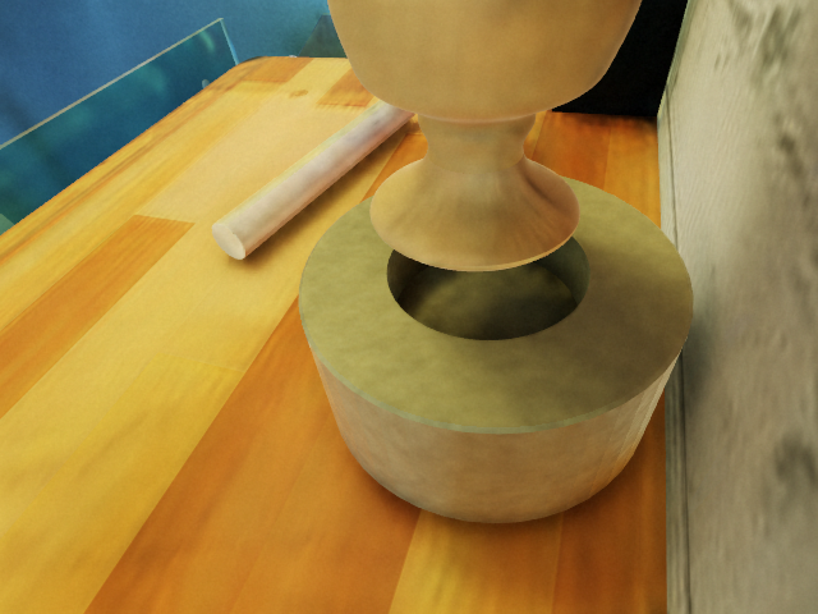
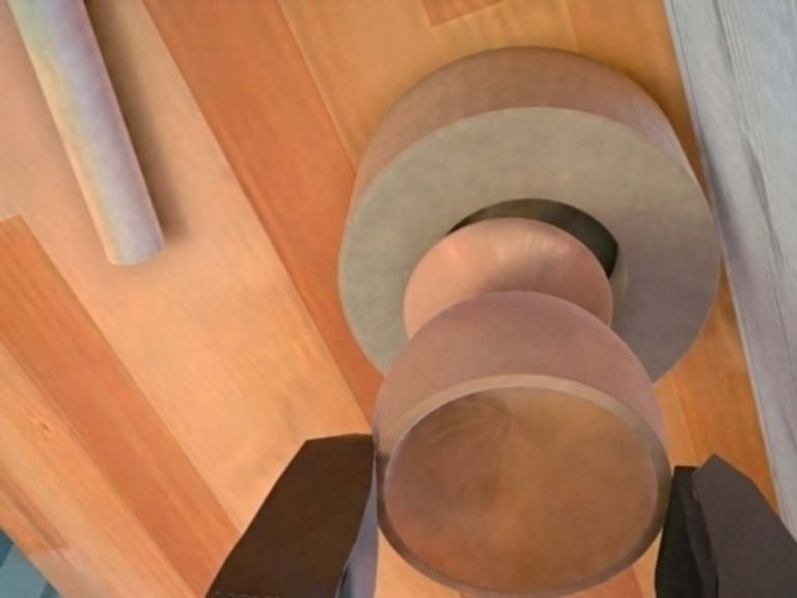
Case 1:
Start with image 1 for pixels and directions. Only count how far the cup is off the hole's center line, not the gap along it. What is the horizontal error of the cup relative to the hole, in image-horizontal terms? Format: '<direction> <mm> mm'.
left 2.9 mm
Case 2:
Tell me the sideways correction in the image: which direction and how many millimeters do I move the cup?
Right, 2.9 mm
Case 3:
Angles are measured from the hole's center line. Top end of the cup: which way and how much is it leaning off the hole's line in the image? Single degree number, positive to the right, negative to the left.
2°
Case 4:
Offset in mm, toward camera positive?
-4.1 mm
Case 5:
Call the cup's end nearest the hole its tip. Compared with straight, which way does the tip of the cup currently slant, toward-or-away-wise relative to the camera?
Toward the camera
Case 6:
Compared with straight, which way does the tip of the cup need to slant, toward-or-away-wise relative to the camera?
Away from the camera
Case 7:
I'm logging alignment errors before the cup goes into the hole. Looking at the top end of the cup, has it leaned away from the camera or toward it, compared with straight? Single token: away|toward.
away
